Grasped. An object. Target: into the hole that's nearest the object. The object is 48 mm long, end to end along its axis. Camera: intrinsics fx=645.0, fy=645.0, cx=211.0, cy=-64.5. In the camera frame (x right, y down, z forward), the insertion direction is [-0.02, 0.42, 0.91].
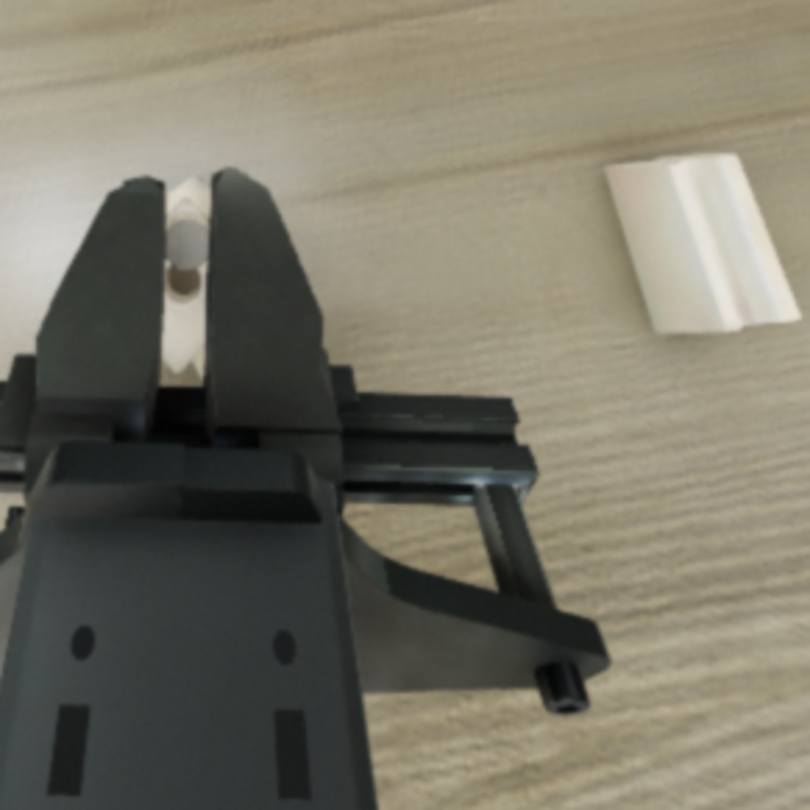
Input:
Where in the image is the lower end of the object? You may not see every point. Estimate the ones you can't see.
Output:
(186, 229)
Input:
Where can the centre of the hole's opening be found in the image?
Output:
(182, 281)
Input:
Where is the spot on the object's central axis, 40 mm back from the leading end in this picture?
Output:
(187, 241)
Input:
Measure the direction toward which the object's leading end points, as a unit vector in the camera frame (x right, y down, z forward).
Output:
[-0.04, 0.37, 0.93]
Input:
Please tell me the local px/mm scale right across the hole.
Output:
3.9
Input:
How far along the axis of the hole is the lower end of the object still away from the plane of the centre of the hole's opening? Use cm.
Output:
Can't tell exactly when looking along the axis: about 0.00 to 0.40 cm. A look from the side would help.
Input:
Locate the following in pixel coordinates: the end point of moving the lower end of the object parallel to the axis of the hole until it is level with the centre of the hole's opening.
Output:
(186, 229)
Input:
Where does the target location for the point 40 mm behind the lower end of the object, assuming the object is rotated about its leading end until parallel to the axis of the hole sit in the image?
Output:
(184, 229)
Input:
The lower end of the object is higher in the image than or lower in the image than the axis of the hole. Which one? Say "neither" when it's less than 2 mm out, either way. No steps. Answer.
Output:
Higher
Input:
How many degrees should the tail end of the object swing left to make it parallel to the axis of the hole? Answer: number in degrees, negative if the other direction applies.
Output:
+1
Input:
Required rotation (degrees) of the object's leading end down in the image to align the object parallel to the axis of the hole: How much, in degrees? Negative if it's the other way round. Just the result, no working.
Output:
+3
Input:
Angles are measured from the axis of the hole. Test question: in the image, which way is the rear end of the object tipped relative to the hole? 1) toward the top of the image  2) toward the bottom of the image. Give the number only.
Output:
2
